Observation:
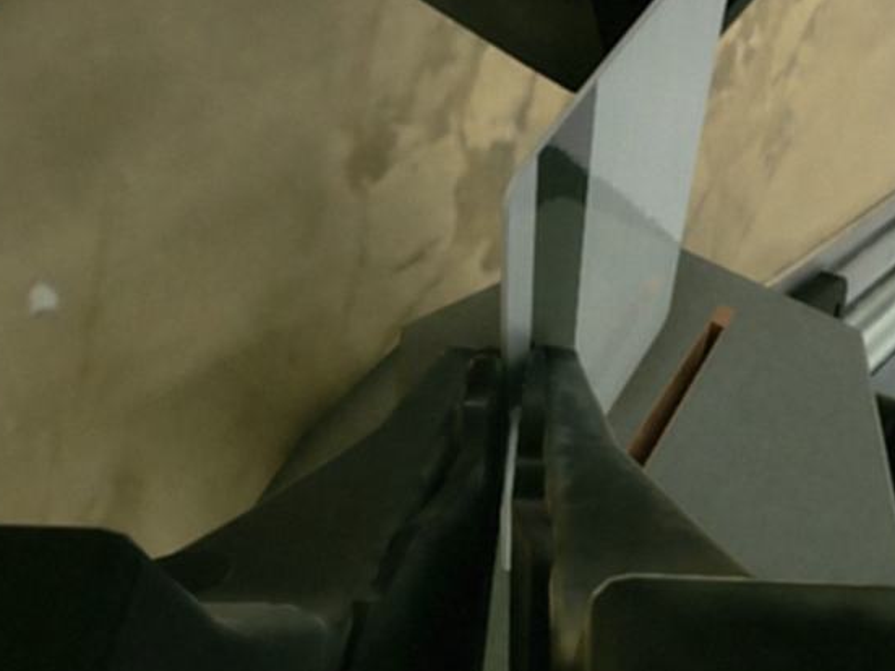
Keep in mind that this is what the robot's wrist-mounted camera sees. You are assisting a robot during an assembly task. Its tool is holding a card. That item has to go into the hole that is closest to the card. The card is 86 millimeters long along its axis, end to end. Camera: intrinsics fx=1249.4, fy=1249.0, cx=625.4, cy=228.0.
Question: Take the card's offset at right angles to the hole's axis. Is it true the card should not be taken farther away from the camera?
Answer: No

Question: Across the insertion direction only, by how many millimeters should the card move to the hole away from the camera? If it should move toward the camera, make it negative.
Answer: +3 mm

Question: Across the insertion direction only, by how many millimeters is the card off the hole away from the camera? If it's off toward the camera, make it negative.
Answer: -3 mm

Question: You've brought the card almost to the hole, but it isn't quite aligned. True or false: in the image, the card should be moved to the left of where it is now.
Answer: False
